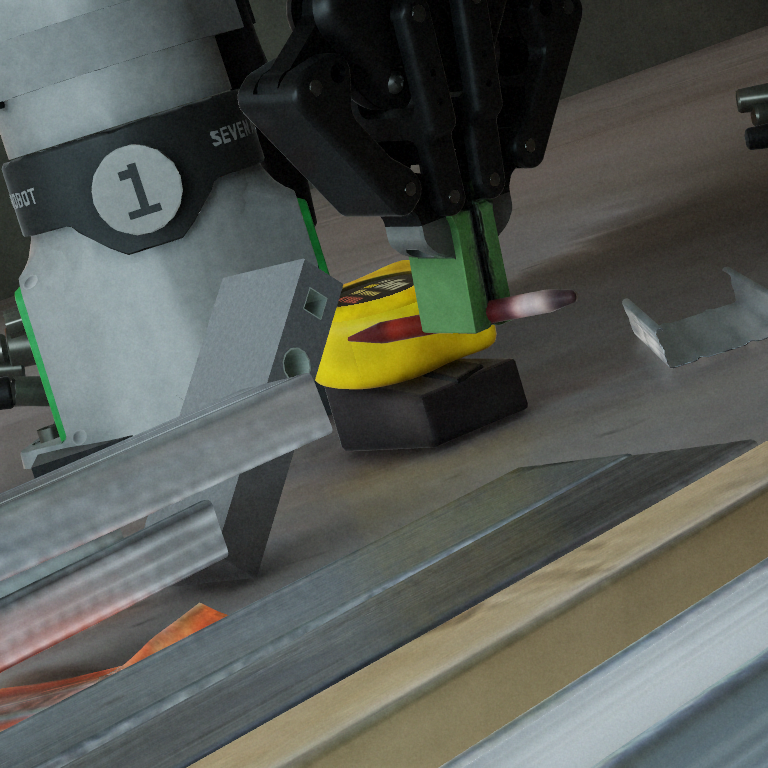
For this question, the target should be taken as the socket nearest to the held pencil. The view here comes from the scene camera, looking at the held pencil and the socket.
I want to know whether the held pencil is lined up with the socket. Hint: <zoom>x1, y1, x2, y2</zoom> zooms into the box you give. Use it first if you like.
<zoom>240, 260, 450, 470</zoom>
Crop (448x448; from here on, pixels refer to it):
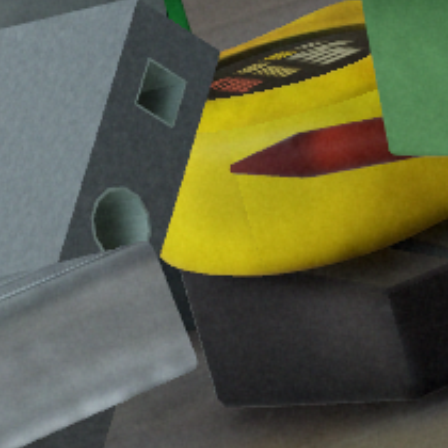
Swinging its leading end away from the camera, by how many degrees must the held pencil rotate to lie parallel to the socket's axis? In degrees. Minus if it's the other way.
-1
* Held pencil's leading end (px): (231, 169)
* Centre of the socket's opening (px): (121, 225)
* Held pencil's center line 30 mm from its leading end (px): (359, 144)
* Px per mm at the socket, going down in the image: 6.3
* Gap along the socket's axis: 27.3 mm
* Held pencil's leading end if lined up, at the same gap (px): (234, 202)
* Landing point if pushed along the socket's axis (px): (118, 192)
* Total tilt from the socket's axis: 1°
